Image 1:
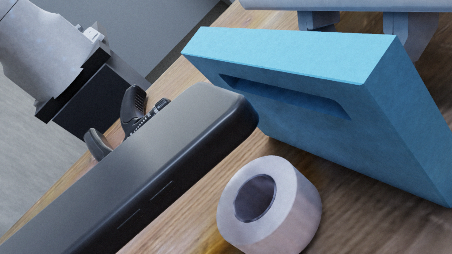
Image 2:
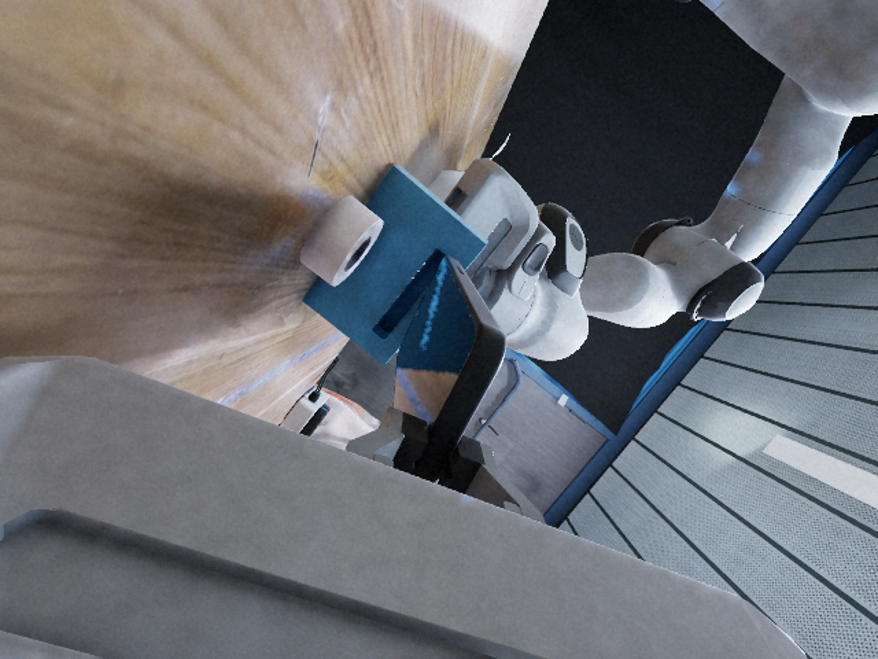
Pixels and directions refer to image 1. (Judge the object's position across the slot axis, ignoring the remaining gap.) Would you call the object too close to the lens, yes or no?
Yes
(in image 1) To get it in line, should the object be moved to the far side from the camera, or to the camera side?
To the far side from the camera, 2.7 mm.
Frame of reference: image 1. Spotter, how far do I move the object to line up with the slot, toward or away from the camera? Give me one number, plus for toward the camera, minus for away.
-2.7 mm
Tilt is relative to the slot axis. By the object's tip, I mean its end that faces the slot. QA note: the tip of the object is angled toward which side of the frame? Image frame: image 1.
Right
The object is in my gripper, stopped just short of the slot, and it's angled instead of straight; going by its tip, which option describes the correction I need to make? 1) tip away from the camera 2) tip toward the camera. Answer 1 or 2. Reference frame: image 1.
1
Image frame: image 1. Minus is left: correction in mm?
16.3 mm
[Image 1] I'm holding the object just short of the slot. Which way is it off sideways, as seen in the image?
Left.
